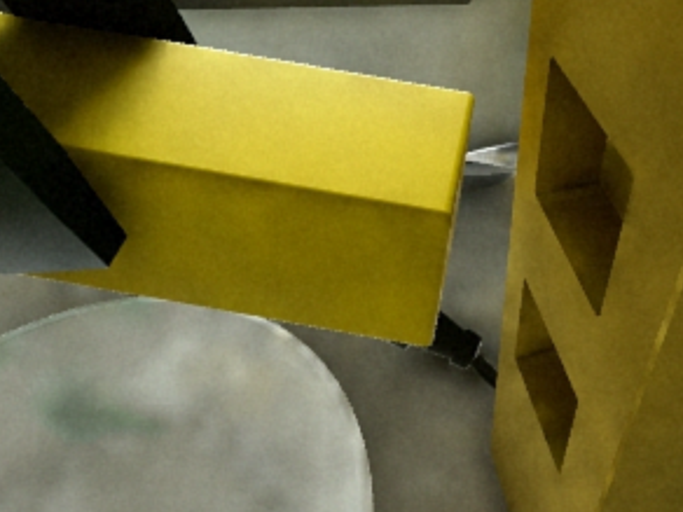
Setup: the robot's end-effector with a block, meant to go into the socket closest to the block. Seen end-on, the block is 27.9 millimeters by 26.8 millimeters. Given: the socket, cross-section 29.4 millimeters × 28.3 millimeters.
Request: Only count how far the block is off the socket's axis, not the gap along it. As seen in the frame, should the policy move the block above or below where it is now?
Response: Above
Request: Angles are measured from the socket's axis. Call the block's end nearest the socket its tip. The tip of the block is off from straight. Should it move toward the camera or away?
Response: away
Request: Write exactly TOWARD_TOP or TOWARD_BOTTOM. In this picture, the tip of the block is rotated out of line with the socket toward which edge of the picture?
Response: TOWARD_BOTTOM
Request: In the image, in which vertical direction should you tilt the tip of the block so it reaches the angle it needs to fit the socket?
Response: Up
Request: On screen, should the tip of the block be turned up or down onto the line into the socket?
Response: up
